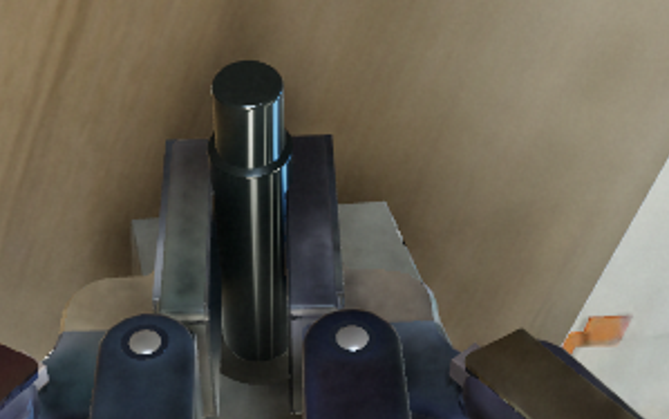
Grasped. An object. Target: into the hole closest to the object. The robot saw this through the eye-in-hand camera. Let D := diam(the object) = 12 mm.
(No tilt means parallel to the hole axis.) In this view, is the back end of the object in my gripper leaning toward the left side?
Yes
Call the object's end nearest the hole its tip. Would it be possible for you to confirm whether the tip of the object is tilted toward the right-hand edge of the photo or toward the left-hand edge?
It is tilted toward the right-hand edge.
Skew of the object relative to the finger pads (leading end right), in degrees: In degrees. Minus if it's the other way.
0
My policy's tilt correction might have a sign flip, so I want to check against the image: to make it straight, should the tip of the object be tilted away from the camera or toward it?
The tip should be tilted toward the camera.
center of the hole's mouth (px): (256,349)
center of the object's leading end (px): (259,332)
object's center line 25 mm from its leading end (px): (254,235)
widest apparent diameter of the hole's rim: 99 px
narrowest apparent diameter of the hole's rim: 68 px
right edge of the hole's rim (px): (306,352)
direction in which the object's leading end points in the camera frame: [0.04, 0.68, 0.73]
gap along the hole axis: 3.4 mm
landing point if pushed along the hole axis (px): (258,348)
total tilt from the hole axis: 14°
